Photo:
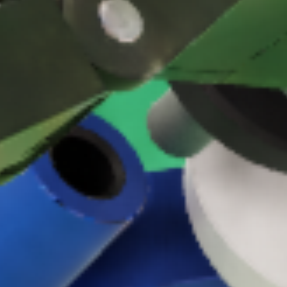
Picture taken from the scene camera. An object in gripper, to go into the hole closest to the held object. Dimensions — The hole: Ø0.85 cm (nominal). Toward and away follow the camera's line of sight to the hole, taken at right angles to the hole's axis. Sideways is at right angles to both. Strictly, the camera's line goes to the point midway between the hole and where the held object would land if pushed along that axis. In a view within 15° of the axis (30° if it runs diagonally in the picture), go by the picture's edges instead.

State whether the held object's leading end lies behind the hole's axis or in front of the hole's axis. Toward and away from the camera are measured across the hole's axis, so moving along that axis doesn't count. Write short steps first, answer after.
Leading end at (173, 130), hole at (87, 163)
Gap along the axis ≈ 5.4 mm
Pushed straight in, it lands at (149, 156)
Its miss has a component of 46.6 px away from the viewer
Scale that way ≈ 5.57 px/mm
Offset = 46.6 / 5.57 = 8.4 mm
Final answer: behind

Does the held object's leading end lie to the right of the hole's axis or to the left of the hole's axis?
right

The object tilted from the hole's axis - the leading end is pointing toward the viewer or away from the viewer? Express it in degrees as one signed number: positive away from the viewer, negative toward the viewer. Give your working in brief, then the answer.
Leading end at (173, 130)
10 mm back along its center line: (213, 96)
If it were straight, that would be at (218, 82)
The difference has a component of 11.6 px toward the viewer
At about 5.34 px/mm, that's 11.6 / 5.34 = 2.2 mm
Its back end leans asin(2.2 / 10) = 13° that way, so its leading end points away from the viewer
Final answer: +13
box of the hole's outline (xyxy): [53, 132, 119, 194]
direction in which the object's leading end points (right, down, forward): [-0.58, 0.43, 0.69]
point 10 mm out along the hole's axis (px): (131, 114)
